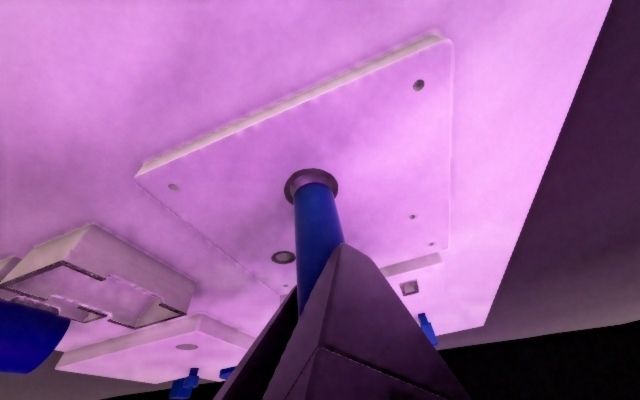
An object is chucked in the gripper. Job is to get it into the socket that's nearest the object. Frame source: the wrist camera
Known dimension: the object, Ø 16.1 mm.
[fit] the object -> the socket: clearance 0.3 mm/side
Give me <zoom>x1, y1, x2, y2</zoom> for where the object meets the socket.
<zoom>240, 130, 380, 270</zoom>
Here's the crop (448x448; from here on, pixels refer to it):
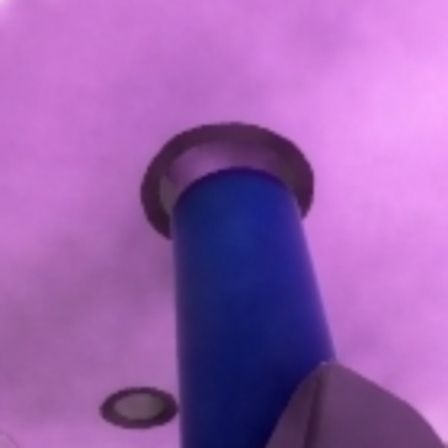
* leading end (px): [234, 217]
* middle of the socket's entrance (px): [227, 194]
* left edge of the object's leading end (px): [171, 225]
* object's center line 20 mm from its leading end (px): [252, 336]
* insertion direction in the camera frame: [-0.10, -0.68, 0.73]
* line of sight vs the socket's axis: 41°
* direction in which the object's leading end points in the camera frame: [-0.12, -0.62, 0.77]
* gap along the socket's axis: 2 mm
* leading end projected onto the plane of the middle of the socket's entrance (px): [233, 204]
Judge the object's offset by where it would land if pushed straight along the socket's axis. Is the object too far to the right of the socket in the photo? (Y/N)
Y
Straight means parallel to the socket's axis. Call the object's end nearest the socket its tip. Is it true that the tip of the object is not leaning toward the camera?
Yes
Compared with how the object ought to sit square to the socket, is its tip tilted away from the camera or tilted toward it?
Away from the camera
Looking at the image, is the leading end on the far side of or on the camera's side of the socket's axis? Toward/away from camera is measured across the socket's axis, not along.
far side
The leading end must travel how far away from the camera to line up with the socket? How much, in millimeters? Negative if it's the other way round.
-2
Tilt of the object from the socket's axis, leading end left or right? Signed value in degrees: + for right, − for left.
-1
